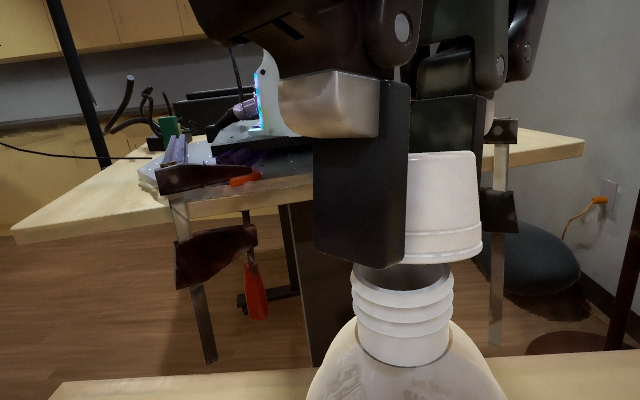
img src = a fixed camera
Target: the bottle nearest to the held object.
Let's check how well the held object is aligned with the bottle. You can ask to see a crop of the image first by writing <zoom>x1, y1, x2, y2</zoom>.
<zoom>290, 120, 550, 380</zoom>
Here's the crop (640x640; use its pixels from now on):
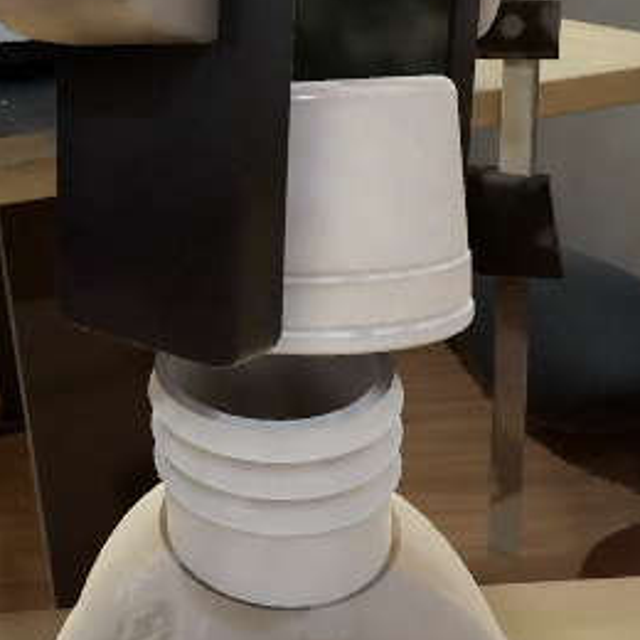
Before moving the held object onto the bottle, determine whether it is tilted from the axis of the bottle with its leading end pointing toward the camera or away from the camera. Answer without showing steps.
toward
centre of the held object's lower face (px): (302, 310)
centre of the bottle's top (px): (270, 360)
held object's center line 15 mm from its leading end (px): (298, 166)
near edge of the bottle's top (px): (270, 431)
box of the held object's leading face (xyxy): [146, 278, 473, 356]
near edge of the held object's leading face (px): (306, 356)
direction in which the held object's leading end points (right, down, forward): [0.05, 0.99, 0.11]
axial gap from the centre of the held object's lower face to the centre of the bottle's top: 6.1 mm
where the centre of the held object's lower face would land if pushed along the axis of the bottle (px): (303, 361)
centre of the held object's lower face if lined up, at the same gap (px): (269, 310)
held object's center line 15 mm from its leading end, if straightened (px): (299, 174)
